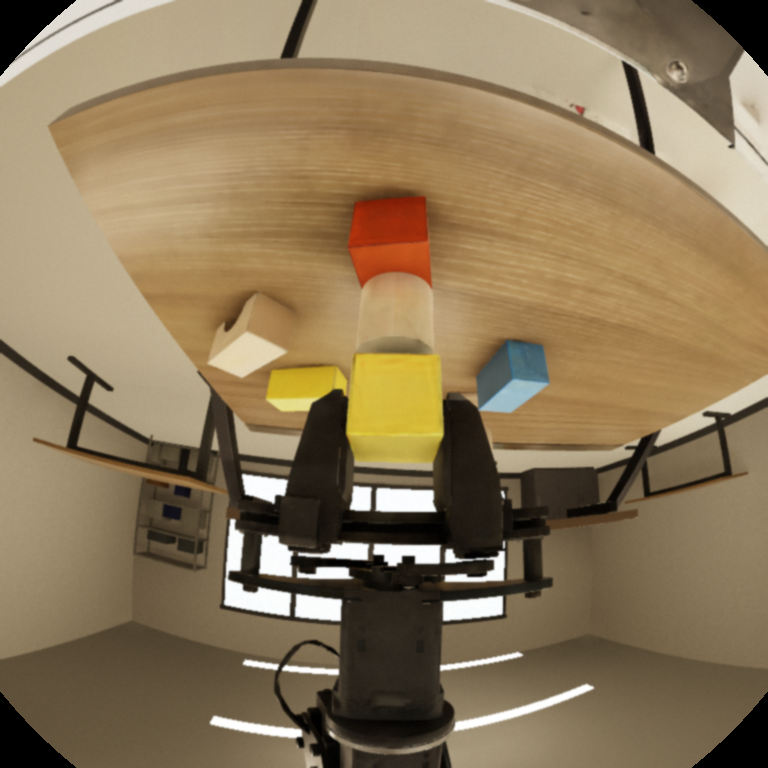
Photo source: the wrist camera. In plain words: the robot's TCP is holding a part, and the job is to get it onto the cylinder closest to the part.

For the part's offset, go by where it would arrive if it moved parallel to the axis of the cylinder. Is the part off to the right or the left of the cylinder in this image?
The right
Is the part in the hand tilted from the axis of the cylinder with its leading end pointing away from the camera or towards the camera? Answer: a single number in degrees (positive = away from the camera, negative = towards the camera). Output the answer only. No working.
6
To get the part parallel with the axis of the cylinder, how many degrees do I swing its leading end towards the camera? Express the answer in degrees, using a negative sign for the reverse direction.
6
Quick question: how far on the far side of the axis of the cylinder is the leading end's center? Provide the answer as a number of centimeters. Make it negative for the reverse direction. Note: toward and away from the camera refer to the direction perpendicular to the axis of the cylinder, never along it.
0.0
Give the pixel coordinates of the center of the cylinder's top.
(395, 356)
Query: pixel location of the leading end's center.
(396, 375)
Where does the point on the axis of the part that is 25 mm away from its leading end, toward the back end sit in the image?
(395, 439)
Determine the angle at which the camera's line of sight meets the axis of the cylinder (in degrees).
61°
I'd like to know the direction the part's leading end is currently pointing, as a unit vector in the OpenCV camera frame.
[0.03, -0.87, 0.49]
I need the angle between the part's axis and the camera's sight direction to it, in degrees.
59°
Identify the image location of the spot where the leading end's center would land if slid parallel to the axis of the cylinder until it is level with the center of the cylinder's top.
(396, 357)
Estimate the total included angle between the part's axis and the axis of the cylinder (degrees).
6°
